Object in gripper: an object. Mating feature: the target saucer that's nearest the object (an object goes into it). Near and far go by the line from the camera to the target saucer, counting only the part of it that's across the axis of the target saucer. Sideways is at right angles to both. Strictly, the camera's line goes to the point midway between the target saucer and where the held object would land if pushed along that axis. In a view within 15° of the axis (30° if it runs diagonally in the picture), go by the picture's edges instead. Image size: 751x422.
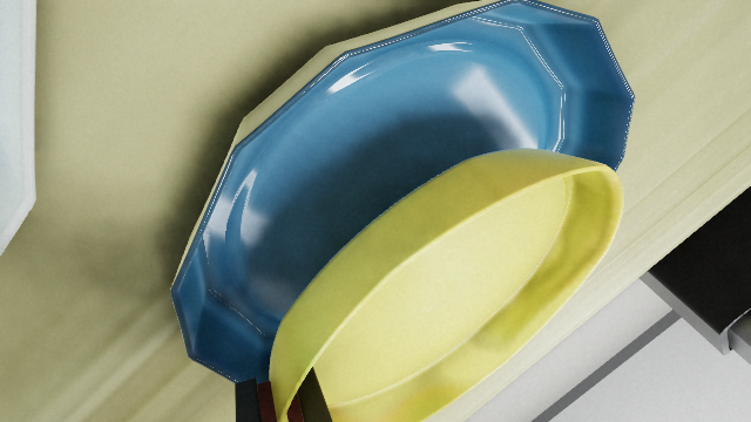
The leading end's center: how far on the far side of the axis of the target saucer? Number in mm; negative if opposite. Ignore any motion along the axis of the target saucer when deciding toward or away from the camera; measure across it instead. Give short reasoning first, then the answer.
Leading end at [431, 290], target saucer at [435, 249]
Gap along the axis ≈ 6.8 mm
Pushed straight in, it lands at [419, 273]
Its miss has a component of 10.3 px farther from the camera
Scale that way ≈ 1.77 px/mm
Offset = 10.3 / 1.77 = 5.8 mm
Answer: 5.8
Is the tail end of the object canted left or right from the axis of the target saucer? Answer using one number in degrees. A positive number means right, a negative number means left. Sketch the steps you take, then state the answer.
Leading end at [431, 290]
10 mm back along its center line: [453, 317]
If it were straight, that would be at [450, 317]
The difference has a component of 2.3 px right
At about 3.65 px/mm, that's 2.3 / 3.65 = 0.6 mm
Its tail end leans asin(0.6 / 10) = 3° that way, so its leading end points left
Answer: 3
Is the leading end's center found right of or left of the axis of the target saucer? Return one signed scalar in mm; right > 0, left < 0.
-7.6
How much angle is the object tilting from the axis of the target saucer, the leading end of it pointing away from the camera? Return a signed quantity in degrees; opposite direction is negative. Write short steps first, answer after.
If it were straight, the object would be seen about 62° from end-on
It's seen about 67° from end-on
Its tail end leans 67 - 62 = 5° farther from the camera, so its leading end points closer to the camera
Answer: -5
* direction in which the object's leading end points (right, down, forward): [-0.52, -0.64, 0.57]
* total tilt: 6°
